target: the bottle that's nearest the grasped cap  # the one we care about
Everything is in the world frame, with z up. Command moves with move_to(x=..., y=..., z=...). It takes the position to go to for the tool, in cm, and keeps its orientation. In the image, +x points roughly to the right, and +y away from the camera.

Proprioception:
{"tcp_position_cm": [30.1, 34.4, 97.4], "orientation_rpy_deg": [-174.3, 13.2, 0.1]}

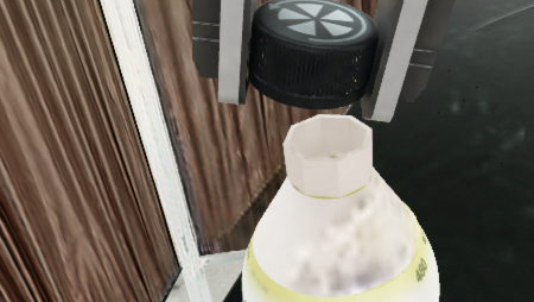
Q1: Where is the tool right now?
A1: [30.1, 34.4, 97.4]
